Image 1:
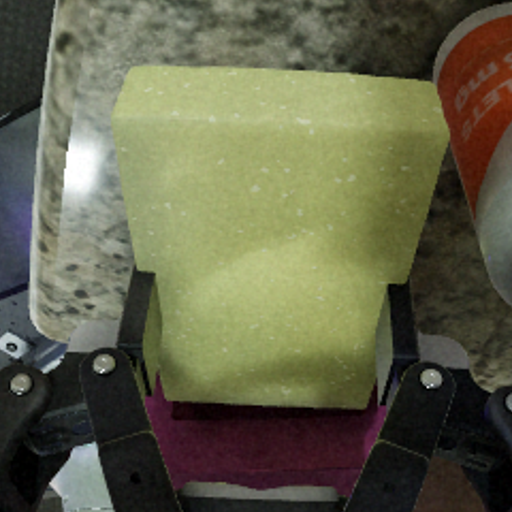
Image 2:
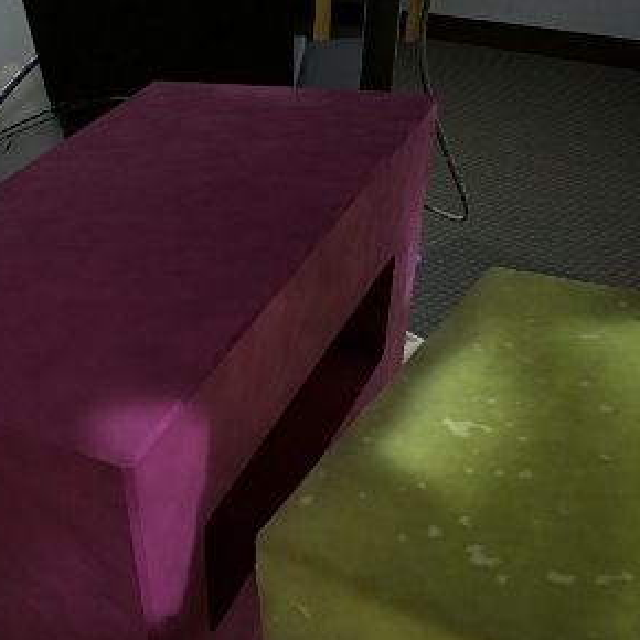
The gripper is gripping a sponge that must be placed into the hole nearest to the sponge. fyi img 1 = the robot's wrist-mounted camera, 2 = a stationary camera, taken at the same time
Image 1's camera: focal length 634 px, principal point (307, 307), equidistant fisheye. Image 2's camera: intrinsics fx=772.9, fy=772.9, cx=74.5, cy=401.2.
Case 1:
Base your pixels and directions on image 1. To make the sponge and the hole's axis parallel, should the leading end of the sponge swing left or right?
Right
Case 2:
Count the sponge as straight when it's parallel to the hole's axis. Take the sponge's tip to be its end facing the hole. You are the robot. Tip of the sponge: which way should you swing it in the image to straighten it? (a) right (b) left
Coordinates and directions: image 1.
a
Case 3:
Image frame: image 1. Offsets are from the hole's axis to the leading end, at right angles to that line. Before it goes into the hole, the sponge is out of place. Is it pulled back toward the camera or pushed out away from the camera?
Pulled back
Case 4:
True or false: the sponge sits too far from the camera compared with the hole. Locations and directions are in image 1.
False
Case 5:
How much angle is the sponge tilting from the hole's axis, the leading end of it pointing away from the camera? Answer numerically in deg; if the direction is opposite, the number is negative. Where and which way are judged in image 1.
5
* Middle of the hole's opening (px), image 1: (267, 393)
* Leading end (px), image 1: (266, 381)
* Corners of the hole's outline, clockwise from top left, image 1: (177, 371), (363, 364), (367, 415), (170, 420)
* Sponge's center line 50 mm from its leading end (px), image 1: (270, 289)
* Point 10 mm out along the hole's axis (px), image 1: (264, 377)
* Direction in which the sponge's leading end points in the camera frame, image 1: [-0.08, 0.61, 0.79]
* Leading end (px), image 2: (383, 433)
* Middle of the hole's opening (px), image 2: (314, 420)
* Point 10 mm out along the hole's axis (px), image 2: (383, 439)
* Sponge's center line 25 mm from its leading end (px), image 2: (586, 499)
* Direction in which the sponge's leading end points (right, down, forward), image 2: [-0.72, -0.29, 0.63]
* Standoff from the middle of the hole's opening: 10.1 mm
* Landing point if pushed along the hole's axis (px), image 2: (313, 414)
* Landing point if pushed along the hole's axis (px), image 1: (269, 397)
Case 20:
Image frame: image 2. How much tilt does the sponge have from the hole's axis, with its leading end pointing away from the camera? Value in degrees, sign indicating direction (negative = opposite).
8
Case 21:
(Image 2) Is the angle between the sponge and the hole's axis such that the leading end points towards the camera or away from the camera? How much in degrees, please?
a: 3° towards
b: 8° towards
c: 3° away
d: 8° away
d
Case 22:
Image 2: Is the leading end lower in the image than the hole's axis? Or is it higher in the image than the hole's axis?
Higher
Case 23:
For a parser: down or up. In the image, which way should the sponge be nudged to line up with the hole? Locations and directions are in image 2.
down
